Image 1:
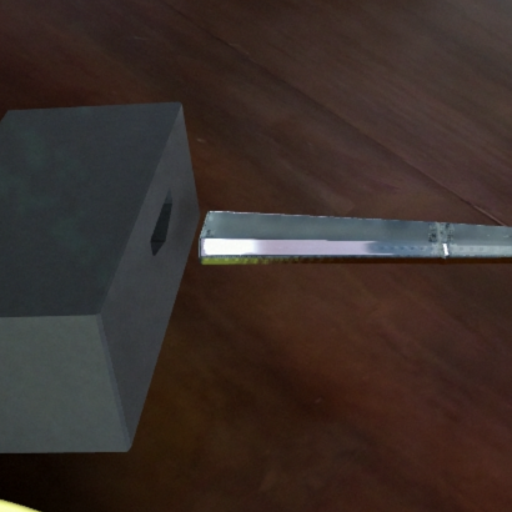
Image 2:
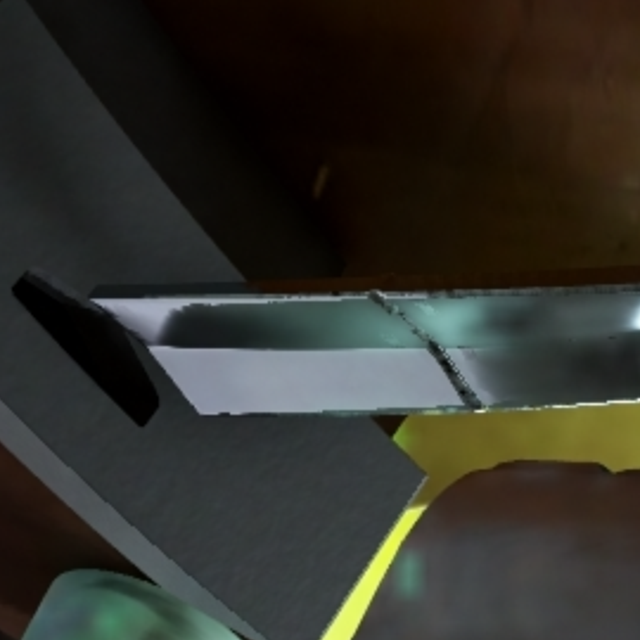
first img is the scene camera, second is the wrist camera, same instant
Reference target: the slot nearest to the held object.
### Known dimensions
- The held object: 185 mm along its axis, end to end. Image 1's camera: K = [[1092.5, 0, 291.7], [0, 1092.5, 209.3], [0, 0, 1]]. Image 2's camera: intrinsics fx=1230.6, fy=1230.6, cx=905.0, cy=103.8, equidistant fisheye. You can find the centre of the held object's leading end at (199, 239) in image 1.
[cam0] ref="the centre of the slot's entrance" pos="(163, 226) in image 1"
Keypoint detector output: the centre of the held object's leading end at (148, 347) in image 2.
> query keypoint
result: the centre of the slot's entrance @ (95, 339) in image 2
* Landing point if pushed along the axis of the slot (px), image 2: (121, 340)
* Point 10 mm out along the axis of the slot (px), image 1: (210, 224)
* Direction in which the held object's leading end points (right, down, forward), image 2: [-0.86, 0.15, 0.48]
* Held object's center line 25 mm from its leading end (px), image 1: (319, 241)

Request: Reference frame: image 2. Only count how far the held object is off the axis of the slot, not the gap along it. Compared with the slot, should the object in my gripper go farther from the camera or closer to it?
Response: It should go closer to the camera.

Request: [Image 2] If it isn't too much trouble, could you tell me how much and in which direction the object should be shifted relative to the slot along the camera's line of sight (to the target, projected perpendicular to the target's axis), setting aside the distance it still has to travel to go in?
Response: 3.1 mm toward the camera

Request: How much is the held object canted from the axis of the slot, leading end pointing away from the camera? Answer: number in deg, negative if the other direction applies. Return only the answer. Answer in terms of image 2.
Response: -0.1

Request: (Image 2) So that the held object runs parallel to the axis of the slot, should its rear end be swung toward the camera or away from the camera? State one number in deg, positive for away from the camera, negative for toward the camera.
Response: -0.1
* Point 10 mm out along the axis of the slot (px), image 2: (129, 348)
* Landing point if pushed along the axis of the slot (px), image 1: (162, 240)
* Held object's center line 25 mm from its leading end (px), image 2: (264, 346)
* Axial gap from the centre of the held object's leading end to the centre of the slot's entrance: 7.8 mm
